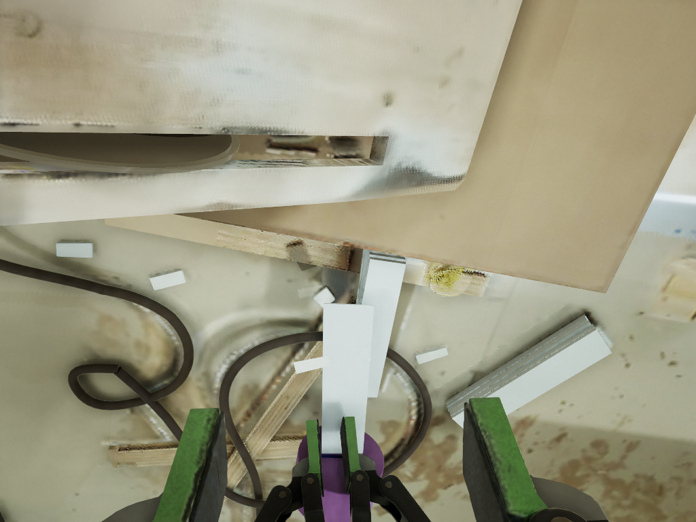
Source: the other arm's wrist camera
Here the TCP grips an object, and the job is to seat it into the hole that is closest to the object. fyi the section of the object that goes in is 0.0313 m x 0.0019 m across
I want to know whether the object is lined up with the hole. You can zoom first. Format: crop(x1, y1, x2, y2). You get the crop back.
crop(250, 310, 440, 500)
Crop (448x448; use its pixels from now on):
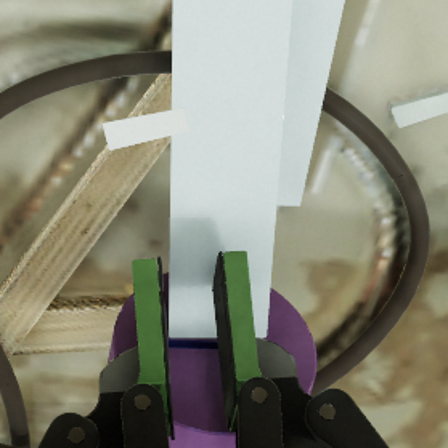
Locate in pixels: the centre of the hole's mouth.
(215, 345)
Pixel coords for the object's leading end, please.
(217, 337)
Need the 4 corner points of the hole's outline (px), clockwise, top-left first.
(165, 340), (265, 344), (266, 350), (165, 347)
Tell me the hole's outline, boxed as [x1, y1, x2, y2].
[165, 340, 266, 350]
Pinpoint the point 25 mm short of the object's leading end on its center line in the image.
(219, 272)
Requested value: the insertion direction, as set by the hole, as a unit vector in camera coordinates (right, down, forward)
[-0.17, 0.82, 0.54]
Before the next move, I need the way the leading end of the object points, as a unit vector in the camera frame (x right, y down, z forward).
[-0.02, 0.92, 0.39]
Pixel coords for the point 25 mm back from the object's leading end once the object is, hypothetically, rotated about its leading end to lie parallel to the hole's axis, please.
(230, 283)
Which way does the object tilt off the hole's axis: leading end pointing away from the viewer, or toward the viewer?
Toward
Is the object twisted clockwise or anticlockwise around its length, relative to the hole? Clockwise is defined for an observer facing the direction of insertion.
Clockwise
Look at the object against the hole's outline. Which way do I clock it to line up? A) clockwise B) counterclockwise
B
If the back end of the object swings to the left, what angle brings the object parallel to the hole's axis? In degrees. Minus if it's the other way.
-10
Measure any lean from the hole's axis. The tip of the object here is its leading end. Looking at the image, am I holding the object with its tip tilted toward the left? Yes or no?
No
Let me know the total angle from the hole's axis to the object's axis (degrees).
13
